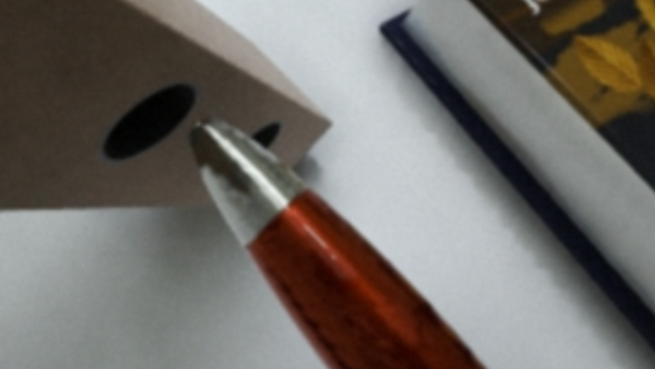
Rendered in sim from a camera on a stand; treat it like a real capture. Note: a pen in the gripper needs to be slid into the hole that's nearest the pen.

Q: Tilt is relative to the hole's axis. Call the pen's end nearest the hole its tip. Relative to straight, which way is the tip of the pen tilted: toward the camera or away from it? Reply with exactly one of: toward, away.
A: toward

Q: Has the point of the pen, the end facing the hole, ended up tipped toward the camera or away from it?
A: Toward the camera

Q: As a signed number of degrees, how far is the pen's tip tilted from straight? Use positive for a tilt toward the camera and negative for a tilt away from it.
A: +6.7°

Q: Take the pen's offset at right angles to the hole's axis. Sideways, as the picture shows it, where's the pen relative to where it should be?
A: Too far right

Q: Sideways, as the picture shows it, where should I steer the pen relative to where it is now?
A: Further left
